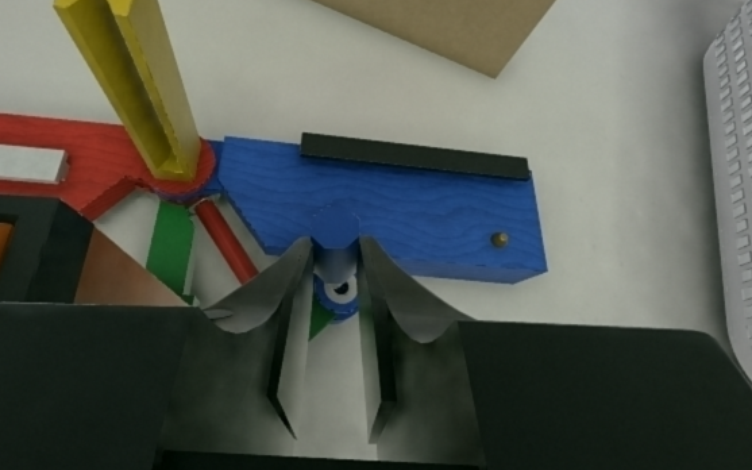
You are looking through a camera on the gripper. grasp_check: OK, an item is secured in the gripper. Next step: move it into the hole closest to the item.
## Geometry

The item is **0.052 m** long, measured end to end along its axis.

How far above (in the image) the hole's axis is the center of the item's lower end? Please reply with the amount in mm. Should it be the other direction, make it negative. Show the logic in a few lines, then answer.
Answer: Lower end at x=334, y=286, hole at x=341, y=286
Gap along the axis ≈ 11.5 mm
Pushed straight in, it lands at x=331, y=291
Its miss has a component of 5.2 px down in the image
Scale that way ≈ 2.16 px/mm
Offset = 5.2 / 2.16 = 2.4 mm
=> -2.4

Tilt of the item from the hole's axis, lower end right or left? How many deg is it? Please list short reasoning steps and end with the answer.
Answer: Lower end at x=334, y=286
50 mm back along its center line: x=335, y=230
If it were straight, that would be at x=358, y=255
The difference has a component of 21.6 px left
At about 3.01 px/mm, that's 21.6 / 3.01 = 7.2 mm
Its upper end leans asin(7.2 / 50) = 8° that way, so its lower end points right
=> right, 8°

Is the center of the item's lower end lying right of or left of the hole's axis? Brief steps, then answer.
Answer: Lower end at x=334, y=286, hole at x=341, y=286
Gap along the axis ≈ 11.5 mm
Pushed straight in, it lands at x=331, y=291
Its miss has a component of 10.0 px left
Scale that way ≈ 2.13 px/mm
Offset = 10.0 / 2.13 = 4.7 mm
=> left

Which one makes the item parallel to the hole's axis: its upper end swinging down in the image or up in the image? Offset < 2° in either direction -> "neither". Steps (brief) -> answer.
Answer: Lower end at x=334, y=286
50 mm back along its center line: x=335, y=230
If it were straight, that would be at x=358, y=255
The difference has a component of 25.4 px up in the image
At about 2.93 px/mm, that's 25.4 / 2.93 = 8.7 mm
Its upper end leans asin(8.7 / 50) = 10° that way, so its lower end points down in the image
=> down
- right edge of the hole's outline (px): x=350, y=286
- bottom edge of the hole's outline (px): x=341, y=295
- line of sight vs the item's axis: 21°
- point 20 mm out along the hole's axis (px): x=348, y=276
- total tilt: 13°
